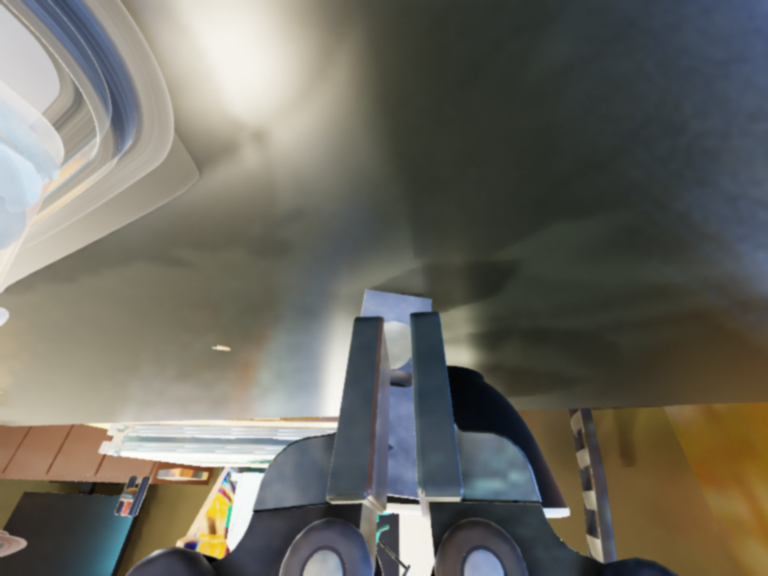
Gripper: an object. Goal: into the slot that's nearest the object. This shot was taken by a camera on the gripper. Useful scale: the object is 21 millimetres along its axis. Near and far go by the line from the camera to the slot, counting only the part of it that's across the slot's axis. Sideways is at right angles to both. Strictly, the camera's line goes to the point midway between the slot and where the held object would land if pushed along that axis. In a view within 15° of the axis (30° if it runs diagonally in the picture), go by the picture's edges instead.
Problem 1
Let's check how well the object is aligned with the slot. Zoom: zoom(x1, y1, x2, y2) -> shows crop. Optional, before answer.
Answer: zoom(320, 300, 440, 420)
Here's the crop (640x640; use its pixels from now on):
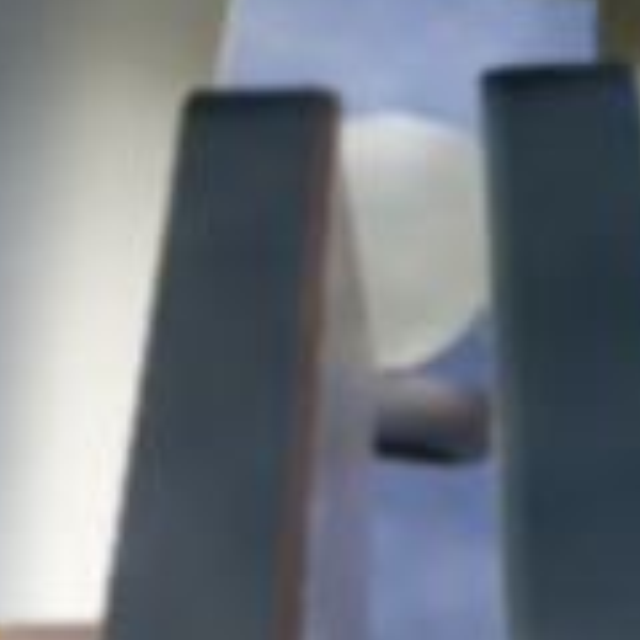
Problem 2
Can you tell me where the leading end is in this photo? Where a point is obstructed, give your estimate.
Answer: [371, 363]
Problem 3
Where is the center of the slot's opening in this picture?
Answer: [383, 413]
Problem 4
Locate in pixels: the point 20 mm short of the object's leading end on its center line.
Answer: [397, 130]
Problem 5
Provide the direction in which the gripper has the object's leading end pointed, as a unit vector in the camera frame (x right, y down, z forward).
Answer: [-0.04, 0.70, 0.72]
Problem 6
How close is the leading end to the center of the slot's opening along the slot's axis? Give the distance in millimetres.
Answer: 7.7 mm
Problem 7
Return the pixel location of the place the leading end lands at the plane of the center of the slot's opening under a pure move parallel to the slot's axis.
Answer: [356, 408]
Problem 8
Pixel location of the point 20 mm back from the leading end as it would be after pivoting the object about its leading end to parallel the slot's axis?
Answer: [424, 206]
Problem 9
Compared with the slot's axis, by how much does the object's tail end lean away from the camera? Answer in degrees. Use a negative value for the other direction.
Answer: 9
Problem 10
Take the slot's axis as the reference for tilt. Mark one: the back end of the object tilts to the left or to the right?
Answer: left
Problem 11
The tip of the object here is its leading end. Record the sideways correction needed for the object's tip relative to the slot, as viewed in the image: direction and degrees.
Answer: Left, 7°
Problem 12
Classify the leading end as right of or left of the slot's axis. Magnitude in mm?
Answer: left, 1.5 mm
